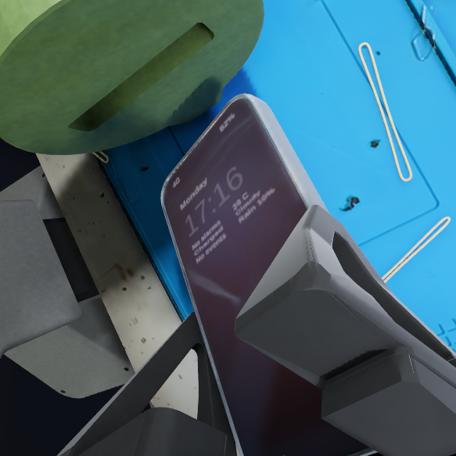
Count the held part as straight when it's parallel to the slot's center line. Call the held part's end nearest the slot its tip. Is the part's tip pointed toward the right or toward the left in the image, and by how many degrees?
Toward the right, 4°
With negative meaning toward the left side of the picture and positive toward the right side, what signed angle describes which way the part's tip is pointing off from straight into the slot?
+4°
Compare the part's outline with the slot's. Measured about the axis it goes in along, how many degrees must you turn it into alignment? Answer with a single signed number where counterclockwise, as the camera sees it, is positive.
-16 degrees
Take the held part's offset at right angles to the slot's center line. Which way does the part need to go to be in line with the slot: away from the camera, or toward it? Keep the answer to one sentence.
It needs to go toward the camera.
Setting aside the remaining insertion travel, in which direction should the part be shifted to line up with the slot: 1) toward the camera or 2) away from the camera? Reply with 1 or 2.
1
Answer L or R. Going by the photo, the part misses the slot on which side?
R
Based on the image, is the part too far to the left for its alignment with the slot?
No
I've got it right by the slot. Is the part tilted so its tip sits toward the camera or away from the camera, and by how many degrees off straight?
Tip away from the camera, 26°
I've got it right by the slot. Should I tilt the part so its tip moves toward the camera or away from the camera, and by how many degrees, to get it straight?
Tip toward the camera, 26°
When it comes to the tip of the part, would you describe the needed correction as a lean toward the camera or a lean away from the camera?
Toward
